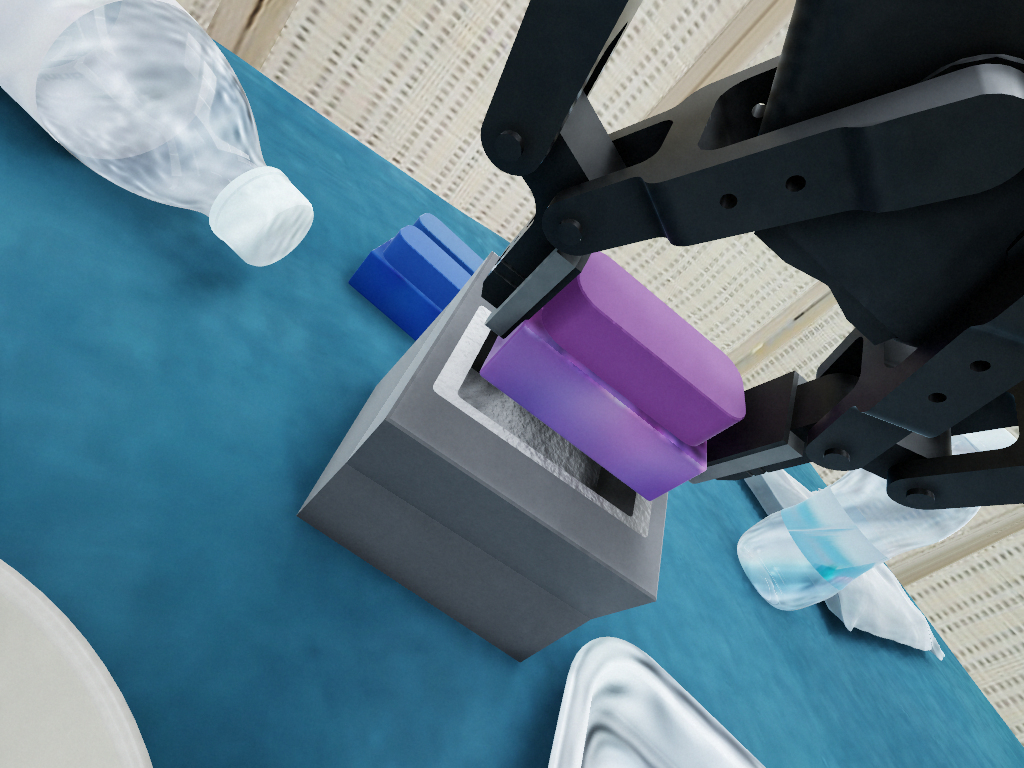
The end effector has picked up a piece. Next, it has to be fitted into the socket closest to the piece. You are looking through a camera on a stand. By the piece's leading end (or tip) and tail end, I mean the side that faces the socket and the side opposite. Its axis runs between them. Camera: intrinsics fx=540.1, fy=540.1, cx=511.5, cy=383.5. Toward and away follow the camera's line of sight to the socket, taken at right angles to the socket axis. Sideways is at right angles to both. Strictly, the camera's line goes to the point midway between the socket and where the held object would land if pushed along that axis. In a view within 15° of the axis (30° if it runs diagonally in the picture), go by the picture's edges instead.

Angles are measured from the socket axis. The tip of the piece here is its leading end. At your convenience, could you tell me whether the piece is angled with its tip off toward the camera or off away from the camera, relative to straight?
Toward
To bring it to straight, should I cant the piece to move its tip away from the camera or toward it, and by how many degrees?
Tip away from the camera, 4.3°
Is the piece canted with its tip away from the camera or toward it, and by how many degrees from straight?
Tip toward the camera, 4.3°
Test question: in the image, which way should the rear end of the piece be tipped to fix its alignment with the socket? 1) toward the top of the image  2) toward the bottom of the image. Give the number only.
2
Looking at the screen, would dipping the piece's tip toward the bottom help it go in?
No
